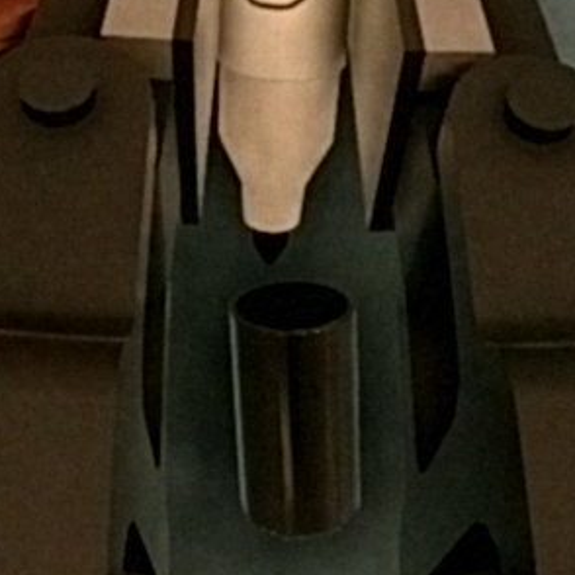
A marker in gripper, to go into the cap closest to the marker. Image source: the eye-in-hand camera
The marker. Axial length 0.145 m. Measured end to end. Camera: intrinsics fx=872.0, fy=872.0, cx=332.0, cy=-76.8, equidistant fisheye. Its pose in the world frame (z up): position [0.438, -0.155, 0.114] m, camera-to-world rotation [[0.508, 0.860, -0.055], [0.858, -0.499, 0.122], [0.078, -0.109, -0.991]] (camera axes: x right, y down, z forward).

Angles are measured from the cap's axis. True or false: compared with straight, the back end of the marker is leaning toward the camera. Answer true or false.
true

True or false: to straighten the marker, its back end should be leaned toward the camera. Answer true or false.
false

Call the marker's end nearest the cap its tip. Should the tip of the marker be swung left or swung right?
It should be swung right.

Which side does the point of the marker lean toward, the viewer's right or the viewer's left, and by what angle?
The viewer's left, 4°

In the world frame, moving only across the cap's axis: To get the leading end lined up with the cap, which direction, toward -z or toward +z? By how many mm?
2.2 mm +z

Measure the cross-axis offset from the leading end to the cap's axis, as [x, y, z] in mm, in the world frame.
[1.5, 2.0, 2.2]

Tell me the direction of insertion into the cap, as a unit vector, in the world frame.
[0.87, -0.48, -0.12]

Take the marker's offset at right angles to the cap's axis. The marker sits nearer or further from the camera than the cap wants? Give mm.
Further, 2.2 mm.

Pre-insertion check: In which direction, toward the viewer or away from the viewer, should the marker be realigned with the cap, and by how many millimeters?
Toward the viewer, 2.2 mm

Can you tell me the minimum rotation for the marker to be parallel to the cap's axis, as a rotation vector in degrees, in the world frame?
[-5, -9, 4]
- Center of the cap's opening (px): x=292, y=304
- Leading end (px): x=269, y=260
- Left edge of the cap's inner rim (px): x=236, y=305
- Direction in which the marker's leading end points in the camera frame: [-0.07, 0.98, 0.19]
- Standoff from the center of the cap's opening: 5.1 mm
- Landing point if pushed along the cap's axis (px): x=270, y=297
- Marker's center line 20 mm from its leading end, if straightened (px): x=263, y=99
